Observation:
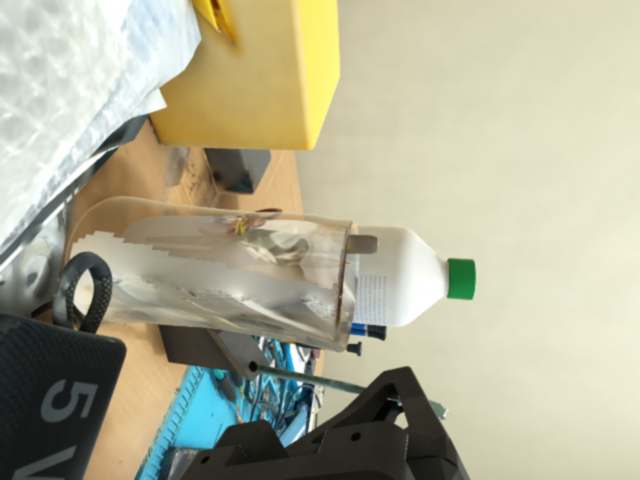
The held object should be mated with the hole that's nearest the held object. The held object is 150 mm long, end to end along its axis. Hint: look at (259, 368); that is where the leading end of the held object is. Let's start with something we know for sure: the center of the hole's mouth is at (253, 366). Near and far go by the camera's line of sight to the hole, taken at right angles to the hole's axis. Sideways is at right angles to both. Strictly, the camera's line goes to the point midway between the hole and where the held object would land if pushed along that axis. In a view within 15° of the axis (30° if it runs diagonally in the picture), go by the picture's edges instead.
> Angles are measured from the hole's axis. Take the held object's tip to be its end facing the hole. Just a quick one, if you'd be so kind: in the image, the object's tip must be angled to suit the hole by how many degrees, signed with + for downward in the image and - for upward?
-8.6°

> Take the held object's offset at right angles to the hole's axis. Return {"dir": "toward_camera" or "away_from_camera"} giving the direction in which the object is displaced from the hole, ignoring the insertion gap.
{"dir": "away_from_camera"}
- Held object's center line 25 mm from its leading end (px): (279, 373)
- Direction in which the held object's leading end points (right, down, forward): [-0.62, 0.13, 0.78]
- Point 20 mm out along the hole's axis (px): (267, 375)
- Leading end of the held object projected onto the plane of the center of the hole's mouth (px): (258, 368)
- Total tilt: 9.0 degrees
